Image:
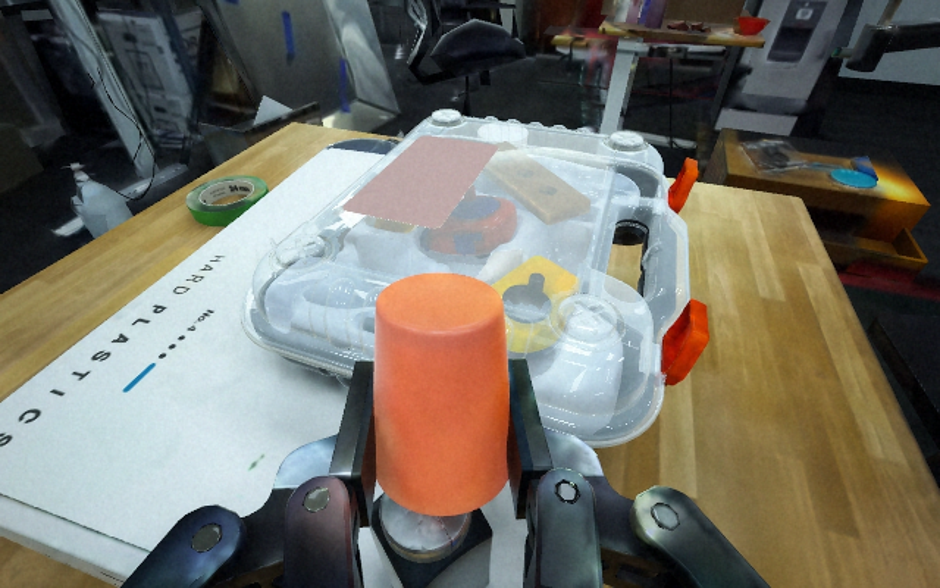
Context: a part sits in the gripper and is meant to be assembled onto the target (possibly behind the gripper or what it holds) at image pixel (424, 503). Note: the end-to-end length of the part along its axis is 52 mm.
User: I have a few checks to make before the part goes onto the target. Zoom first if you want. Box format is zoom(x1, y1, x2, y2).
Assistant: zoom(170, 168, 590, 588)
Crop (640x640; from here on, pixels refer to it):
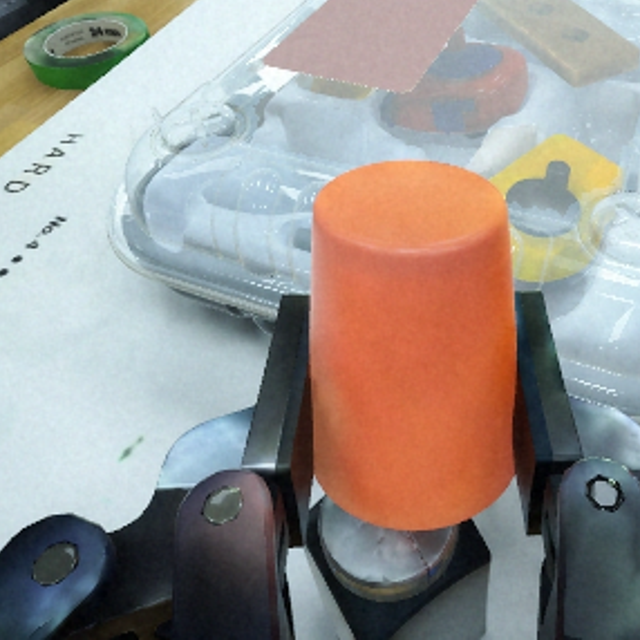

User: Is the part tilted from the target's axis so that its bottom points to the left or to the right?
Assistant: Left

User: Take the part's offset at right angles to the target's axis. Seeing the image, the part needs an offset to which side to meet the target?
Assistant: The left

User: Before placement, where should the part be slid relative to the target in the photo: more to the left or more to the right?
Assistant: It should be slid more to the left.

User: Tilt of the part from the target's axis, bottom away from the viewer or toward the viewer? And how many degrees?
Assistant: Toward, 14°

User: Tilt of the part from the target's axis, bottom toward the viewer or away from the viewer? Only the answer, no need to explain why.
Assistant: Toward
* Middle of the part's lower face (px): (415, 436)
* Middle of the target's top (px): (387, 511)
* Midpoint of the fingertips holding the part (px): (414, 322)
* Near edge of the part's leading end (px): (430, 533)
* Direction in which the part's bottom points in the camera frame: [-0.01, 0.88, 0.47]
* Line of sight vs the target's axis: 23°
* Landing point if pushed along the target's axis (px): (419, 500)
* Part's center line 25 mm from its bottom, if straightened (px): (410, 361)
